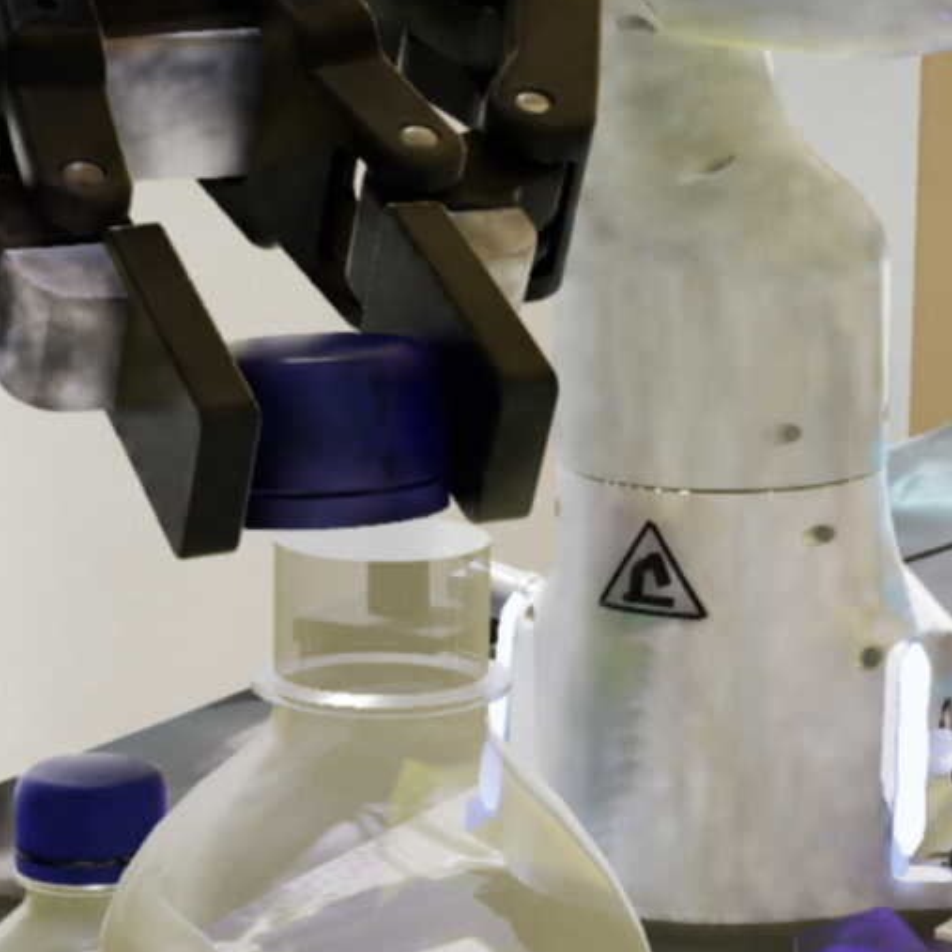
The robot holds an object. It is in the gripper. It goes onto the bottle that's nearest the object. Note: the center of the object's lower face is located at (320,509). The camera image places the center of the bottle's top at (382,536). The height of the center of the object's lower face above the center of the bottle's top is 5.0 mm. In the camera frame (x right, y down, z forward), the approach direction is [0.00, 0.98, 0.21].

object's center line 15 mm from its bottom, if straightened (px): (319,383)
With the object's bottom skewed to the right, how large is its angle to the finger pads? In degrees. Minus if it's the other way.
-1
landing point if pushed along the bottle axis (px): (320,551)
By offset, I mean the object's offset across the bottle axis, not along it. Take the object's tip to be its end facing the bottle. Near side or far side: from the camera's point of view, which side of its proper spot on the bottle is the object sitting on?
Near side
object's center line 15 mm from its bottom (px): (313,382)
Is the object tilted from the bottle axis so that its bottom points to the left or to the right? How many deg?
right, 3°
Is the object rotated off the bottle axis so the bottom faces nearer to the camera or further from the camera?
nearer
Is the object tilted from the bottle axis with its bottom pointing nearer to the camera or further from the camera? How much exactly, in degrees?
nearer, 3°
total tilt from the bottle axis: 4°
